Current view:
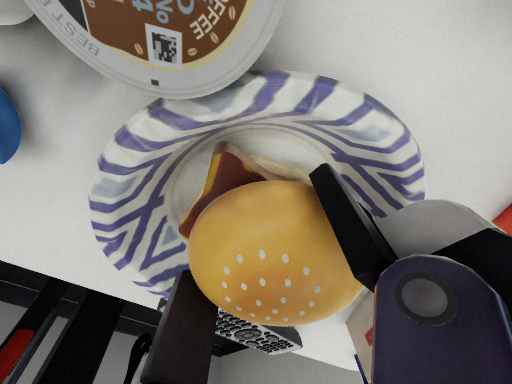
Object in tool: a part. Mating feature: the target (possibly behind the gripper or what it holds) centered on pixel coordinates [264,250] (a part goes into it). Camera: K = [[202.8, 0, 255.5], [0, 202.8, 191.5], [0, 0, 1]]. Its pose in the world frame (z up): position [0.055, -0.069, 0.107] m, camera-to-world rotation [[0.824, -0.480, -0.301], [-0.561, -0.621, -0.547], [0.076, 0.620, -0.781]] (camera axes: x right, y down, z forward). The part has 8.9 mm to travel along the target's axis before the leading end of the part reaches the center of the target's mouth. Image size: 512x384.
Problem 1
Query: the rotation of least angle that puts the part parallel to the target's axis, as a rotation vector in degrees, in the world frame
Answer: [13, 1, 0]
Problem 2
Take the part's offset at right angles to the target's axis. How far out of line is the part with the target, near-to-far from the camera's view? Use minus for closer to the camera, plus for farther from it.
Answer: -9 mm
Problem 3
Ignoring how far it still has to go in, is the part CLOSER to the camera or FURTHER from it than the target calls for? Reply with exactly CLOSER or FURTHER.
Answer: CLOSER
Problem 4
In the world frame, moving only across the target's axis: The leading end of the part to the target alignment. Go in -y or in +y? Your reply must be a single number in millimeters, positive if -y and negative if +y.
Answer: 6
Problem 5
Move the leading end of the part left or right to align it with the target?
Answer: Left
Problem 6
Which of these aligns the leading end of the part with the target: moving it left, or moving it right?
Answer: Left
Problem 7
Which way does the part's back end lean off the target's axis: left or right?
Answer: Left
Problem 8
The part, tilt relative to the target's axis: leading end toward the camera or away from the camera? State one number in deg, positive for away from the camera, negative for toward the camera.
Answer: 11
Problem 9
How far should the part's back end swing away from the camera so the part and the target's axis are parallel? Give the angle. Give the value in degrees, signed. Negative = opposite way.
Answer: 11
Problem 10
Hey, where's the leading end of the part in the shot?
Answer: (275, 254)
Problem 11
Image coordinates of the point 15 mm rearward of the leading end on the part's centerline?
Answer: (276, 285)
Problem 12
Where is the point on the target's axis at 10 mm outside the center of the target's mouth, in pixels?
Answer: (266, 269)
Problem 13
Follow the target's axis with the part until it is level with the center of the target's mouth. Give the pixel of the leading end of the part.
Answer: (272, 237)
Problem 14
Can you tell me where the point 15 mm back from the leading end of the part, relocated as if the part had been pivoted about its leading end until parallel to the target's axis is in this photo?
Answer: (282, 289)
